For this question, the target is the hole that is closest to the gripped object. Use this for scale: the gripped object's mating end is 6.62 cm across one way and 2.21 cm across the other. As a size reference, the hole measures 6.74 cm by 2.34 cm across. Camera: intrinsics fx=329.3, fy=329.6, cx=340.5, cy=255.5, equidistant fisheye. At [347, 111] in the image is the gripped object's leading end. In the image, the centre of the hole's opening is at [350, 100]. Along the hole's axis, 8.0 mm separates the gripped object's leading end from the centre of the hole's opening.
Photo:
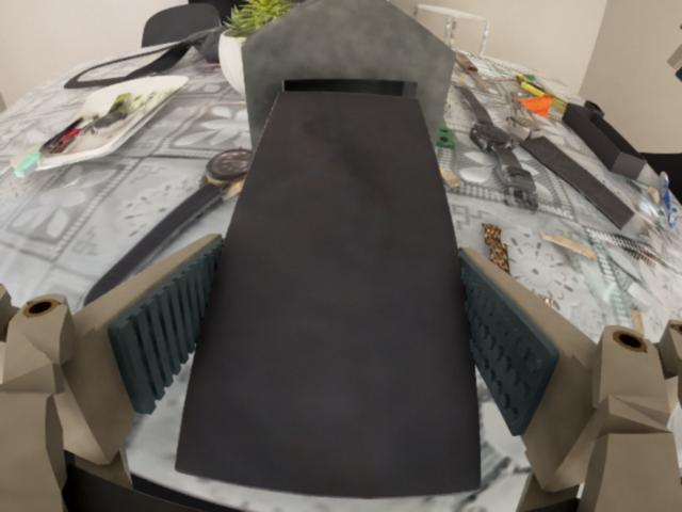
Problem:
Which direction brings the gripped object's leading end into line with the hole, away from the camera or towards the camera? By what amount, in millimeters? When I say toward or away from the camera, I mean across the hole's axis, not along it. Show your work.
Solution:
Leading end at [347, 111], hole at [350, 100]
Gap along the axis ≈ 8.0 mm
Pushed straight in, it lands at [345, 105]
Its miss has a component of 3.1 px away from the camera
Scale that way ≈ 1.77 px/mm
Offset = 3.1 / 1.77 = 1.8 mm
=> towards, 1.8 mm
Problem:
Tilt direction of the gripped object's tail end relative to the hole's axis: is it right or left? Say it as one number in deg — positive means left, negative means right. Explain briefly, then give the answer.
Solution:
Leading end at [347, 111]
50 mm back along its center line: [342, 178]
If it were straight, that would be at [367, 167]
The difference has a component of 27.3 px left
At about 2.71 px/mm, that's 27.3 / 2.71 = 10.1 mm
Its tail end leans asin(10.1 / 50) = 12° that way, so its leading end points right
=> 12
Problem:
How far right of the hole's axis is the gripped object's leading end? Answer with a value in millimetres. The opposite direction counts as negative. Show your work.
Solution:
Leading end at [347, 111], hole at [350, 100]
Gap along the axis ≈ 8.0 mm
Pushed straight in, it lands at [345, 105]
Its miss has a component of 6.8 px left
Scale that way ≈ 1.98 px/mm
Offset = 6.8 / 1.98 = 3.4 mm
=> -3.4
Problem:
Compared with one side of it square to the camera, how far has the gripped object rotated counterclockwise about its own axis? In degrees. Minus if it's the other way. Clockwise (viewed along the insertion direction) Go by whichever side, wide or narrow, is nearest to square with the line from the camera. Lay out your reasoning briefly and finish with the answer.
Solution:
Across its leading end, its midline runs from [281, 110] to [414, 117]
Square to the camera, that would run from [280, 108] to [414, 118]
So it's rolled about 2° counterclockwise
=> 2
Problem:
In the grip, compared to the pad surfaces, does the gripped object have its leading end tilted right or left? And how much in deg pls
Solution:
0°
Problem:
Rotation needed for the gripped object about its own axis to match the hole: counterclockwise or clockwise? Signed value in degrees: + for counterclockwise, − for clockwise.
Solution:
-1
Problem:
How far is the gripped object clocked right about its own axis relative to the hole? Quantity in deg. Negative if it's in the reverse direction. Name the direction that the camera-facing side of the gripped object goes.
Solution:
-1
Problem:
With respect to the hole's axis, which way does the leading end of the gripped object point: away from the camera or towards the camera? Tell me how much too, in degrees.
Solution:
towards, 2°
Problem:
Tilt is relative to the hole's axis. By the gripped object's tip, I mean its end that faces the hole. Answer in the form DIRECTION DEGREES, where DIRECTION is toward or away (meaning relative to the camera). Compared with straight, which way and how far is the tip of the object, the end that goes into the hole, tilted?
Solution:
toward 2
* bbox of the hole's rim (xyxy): [282, 80, 417, 122]
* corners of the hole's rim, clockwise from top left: [282, 80], [417, 82], [411, 121], [284, 122]
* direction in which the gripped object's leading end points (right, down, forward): [0.05, -0.82, 0.57]
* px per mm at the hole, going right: 2.0
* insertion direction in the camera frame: [-0.13, -0.75, 0.65]
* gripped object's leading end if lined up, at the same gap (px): [353, 106]
